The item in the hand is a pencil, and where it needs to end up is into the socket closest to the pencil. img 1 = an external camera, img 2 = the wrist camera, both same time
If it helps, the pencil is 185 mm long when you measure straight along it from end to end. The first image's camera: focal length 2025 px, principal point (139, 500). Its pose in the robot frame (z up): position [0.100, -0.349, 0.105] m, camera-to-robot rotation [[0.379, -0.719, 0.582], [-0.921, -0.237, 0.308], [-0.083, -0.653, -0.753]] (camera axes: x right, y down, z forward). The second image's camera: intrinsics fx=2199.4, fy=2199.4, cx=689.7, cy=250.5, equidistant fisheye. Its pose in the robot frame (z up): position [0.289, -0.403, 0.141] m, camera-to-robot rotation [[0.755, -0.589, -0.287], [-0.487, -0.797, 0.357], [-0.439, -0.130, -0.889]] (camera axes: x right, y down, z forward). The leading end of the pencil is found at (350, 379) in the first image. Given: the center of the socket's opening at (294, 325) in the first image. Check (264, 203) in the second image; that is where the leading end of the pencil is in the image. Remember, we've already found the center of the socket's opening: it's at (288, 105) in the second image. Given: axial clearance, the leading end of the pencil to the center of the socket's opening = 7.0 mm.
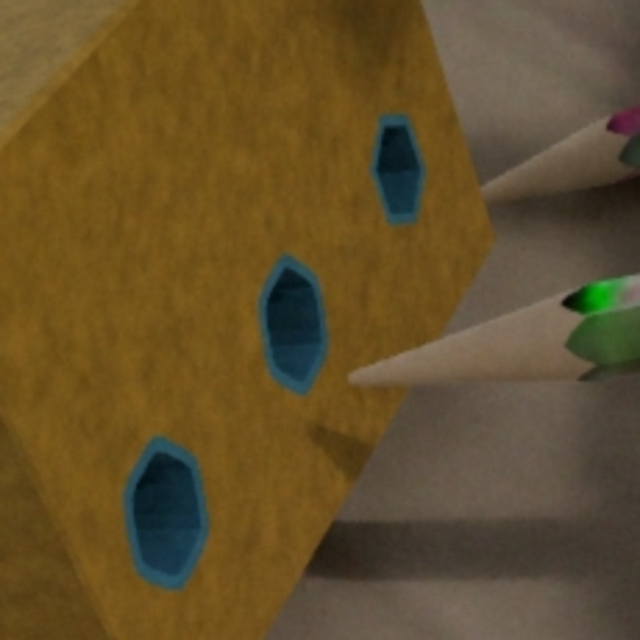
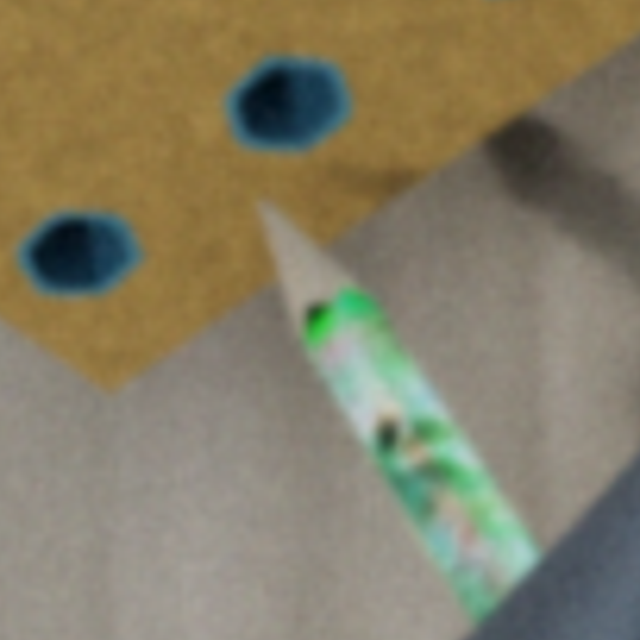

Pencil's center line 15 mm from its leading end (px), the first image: (534, 344)
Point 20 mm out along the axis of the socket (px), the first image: (517, 309)
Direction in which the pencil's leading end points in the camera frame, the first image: [-0.91, 0.16, 0.39]
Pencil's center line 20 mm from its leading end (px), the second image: (346, 336)
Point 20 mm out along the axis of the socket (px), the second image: (329, 261)
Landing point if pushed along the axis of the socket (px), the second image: (251, 151)
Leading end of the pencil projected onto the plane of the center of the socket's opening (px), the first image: (274, 383)
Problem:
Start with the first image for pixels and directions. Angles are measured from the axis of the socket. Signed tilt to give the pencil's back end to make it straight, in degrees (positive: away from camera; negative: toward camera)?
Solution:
-11°
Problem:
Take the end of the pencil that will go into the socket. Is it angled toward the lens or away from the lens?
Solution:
Toward the lens
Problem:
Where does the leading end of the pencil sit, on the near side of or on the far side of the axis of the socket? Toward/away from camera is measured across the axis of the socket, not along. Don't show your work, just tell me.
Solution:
Near side
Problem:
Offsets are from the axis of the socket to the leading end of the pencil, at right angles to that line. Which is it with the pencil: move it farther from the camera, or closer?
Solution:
Move it farther from the camera, 3.8 mm.
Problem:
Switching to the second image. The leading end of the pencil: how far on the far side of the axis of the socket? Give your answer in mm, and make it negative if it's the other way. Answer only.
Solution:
+4.4
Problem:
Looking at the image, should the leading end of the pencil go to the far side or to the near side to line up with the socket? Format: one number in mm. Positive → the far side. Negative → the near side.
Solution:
-4.4
